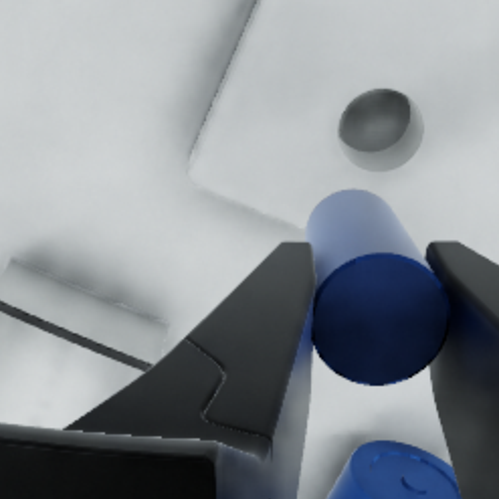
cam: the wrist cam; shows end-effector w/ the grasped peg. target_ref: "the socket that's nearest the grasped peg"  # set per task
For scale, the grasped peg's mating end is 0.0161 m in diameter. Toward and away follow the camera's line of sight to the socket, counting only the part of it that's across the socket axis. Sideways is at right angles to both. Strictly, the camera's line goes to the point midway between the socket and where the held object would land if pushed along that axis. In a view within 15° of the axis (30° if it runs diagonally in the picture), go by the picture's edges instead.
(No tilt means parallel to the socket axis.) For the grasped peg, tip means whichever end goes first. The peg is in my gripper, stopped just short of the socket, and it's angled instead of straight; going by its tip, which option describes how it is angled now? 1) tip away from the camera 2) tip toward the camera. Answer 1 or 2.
1
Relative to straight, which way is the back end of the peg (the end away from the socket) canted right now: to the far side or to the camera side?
Camera side
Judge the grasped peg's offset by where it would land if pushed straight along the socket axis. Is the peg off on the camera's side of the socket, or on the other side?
the other side
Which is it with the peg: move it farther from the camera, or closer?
Move it closer to the camera, 7 mm.
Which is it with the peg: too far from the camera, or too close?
Too far from the camera, 7 mm.
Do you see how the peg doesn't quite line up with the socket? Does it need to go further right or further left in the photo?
It needs to go further right.
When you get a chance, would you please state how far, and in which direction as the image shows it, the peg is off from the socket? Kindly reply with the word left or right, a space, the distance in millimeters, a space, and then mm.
left 12 mm
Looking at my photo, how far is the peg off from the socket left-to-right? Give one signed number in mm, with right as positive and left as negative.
-12 mm
